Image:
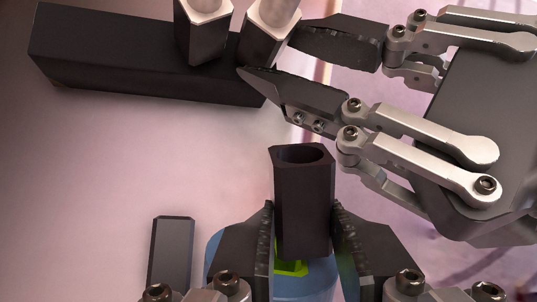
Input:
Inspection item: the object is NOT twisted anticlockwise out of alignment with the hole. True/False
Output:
False
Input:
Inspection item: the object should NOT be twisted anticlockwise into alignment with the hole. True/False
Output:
True
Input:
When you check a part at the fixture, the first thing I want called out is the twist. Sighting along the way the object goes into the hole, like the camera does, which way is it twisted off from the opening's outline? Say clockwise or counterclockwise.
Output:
counterclockwise
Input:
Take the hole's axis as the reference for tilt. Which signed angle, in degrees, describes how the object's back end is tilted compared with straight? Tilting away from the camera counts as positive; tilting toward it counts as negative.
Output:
-8°
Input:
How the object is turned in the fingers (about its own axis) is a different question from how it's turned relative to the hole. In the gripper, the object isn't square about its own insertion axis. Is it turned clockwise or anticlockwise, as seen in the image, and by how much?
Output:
anticlockwise, 8°
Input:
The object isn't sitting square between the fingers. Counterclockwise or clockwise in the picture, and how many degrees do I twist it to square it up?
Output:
Clockwise, 8°
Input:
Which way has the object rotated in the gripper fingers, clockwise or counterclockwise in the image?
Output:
Counterclockwise
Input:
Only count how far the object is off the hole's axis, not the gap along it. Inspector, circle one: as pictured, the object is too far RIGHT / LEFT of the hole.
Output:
Right
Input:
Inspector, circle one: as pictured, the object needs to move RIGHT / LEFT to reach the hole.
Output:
Left
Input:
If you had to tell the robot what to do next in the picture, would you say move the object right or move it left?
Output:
I'd say move it left.
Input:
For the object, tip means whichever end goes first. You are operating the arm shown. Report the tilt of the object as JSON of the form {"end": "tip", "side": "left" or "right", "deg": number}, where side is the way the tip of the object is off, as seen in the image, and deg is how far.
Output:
{"end": "tip", "side": "right", "deg": 9}
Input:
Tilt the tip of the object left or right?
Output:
Left
